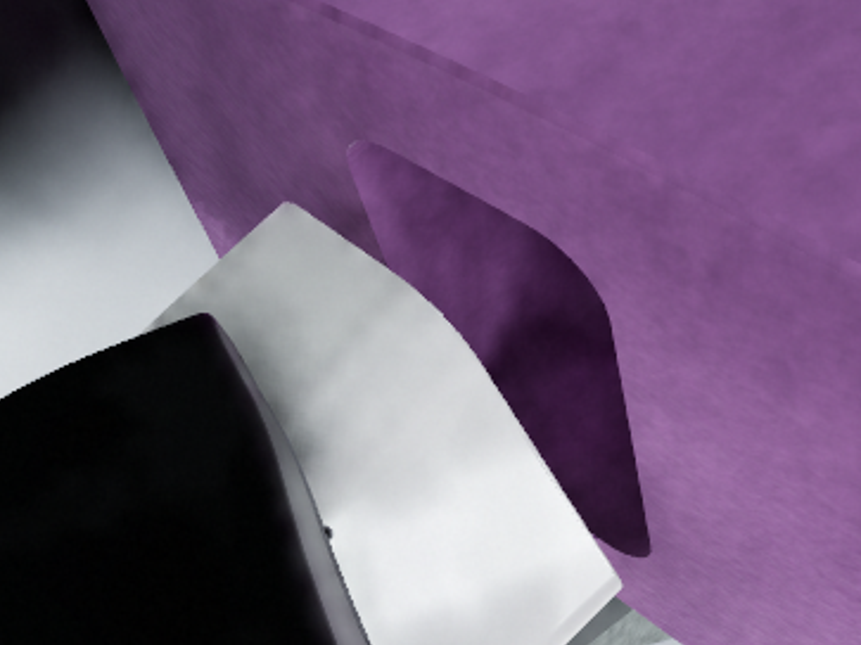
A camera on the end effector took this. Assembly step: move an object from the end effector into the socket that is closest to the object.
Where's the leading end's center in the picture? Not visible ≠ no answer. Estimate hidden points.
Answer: (463, 406)

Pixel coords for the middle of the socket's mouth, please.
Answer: (509, 370)

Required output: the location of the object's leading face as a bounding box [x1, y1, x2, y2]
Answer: [264, 179, 639, 606]

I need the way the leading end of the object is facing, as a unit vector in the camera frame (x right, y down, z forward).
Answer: [0.71, -0.69, 0.16]

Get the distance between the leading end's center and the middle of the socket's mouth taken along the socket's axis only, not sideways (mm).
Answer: 5.3

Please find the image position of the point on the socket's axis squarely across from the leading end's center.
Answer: (468, 409)

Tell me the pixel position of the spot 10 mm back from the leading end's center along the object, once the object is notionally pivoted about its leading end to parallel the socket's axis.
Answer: (384, 482)

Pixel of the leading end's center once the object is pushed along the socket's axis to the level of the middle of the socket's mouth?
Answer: (503, 367)

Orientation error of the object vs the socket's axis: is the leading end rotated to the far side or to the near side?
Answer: near side

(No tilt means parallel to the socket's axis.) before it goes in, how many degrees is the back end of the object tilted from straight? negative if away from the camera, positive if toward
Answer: -9°

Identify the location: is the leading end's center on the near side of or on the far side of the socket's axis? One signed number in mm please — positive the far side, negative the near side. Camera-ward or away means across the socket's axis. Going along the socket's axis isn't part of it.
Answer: 0.5

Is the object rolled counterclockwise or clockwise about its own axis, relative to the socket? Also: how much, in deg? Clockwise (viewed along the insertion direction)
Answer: 9° counterclockwise

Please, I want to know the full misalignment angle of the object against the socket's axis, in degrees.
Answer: 9
